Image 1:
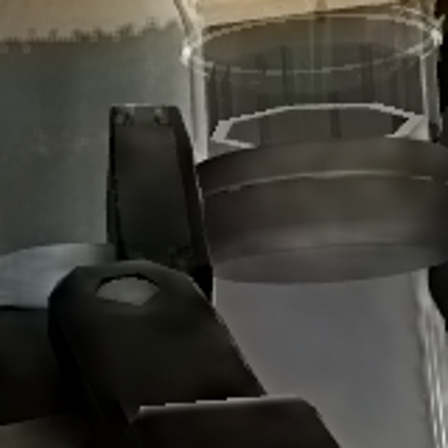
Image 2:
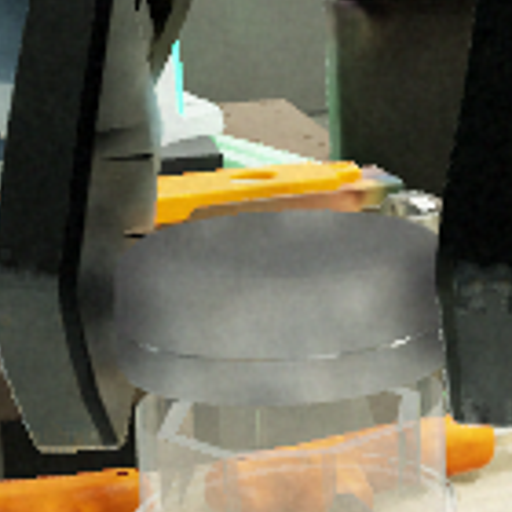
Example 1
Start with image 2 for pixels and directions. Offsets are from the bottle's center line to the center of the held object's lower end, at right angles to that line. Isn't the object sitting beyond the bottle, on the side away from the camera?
Yes
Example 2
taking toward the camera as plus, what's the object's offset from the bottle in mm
-1.5 mm
